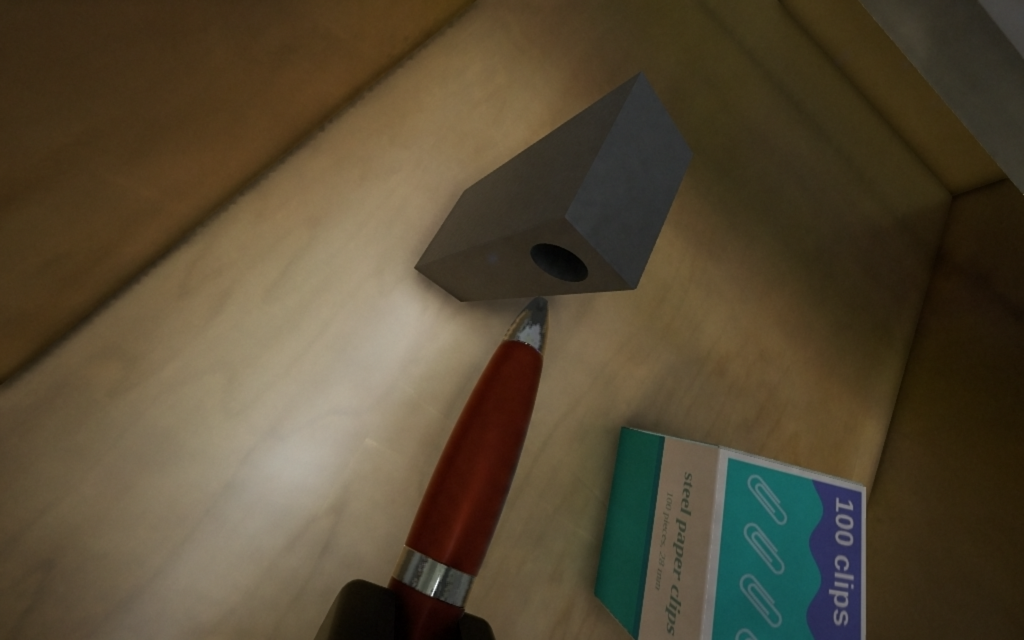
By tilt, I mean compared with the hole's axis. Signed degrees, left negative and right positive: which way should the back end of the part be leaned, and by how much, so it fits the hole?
-4.0°
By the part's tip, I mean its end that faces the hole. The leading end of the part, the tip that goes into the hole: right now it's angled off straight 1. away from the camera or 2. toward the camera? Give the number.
1
